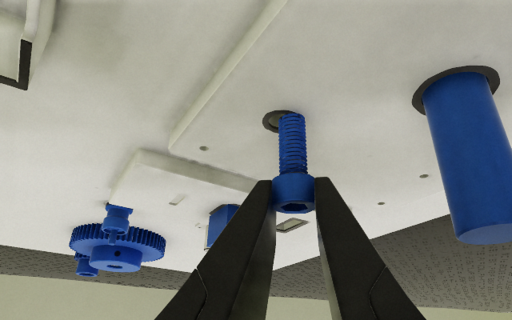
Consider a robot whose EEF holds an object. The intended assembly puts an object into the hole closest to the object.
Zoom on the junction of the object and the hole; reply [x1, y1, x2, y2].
[220, 70, 350, 200]
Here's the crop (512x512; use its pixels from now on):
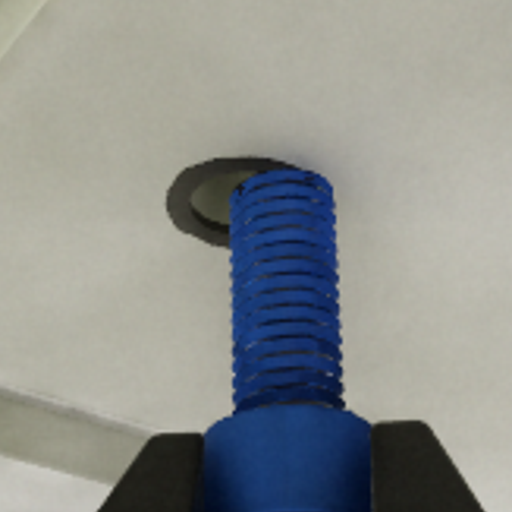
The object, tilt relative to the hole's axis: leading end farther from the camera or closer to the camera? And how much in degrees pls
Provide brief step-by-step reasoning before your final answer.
Leading end at (281, 195)
20 mm back along its center line: (289, 433)
If it were straight, that would be at (287, 424)
The difference has a component of 9.4 px farther from the camera
At about 6.1 px/mm, that's 9.4 / 6.1 = 1.5 mm
Its tail end leans asin(1.5 / 20) = 4° that way, so its leading end points closer to the camera
So: 4 deg closer
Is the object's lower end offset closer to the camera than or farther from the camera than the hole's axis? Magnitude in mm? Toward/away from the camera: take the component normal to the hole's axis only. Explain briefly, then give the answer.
Leading end at (281, 195), hole at (244, 204)
Gap along the axis ≈ 0.7 mm
Pushed straight in, it lands at (281, 188)
Its miss has a component of 14.7 px closer to the camera
Scale that way ≈ 7.31 px/mm
Offset = 14.7 / 7.31 = 2.0 mm
So: 2.0 mm closer
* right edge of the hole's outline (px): (299, 203)
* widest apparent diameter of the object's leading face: 106 px
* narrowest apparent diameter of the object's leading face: 54 px
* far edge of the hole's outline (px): (245, 235)
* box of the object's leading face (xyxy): [228, 167, 334, 222]
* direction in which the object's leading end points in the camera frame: [0.01, -0.91, 0.42]
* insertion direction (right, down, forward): [0.03, -0.87, 0.49]
